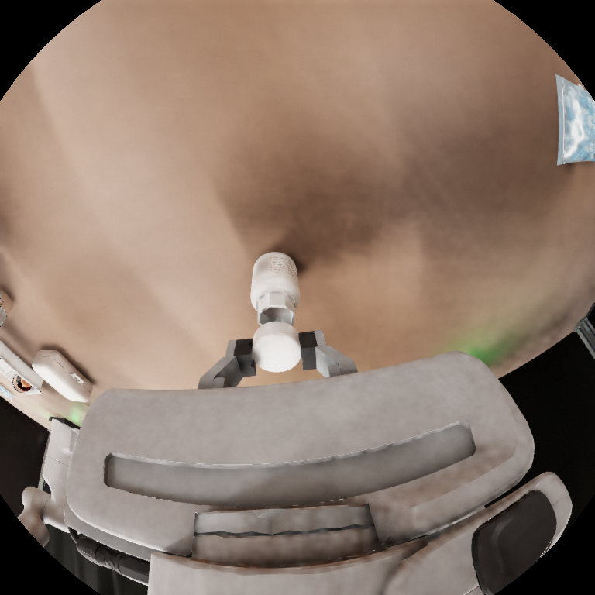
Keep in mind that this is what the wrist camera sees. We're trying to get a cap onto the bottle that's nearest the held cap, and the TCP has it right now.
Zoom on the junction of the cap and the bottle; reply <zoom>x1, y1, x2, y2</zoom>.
<zoom>210, 280, 310, 380</zoom>
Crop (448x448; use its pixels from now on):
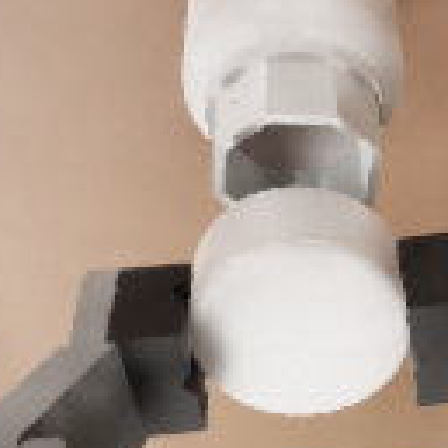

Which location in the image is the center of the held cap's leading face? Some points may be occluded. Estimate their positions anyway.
[298, 273]

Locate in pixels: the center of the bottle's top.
[296, 175]

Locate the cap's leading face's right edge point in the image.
[402, 270]

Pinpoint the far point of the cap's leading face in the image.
[301, 353]

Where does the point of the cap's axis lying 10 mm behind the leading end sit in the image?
[299, 317]

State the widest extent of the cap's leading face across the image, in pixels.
208 px

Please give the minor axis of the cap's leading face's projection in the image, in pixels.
167 px

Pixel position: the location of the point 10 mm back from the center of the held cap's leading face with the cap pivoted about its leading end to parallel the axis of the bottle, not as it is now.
[300, 331]

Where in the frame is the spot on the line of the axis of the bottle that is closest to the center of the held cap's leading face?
[297, 211]

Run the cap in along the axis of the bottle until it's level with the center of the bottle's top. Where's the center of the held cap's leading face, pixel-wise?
[297, 238]

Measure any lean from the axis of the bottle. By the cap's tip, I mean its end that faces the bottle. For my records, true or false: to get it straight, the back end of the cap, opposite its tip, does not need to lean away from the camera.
False

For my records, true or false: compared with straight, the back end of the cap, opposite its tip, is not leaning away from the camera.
True

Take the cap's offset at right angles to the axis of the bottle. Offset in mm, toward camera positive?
-13.3 mm

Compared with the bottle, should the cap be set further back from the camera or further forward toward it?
Further forward

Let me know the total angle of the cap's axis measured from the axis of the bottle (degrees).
15.6 degrees
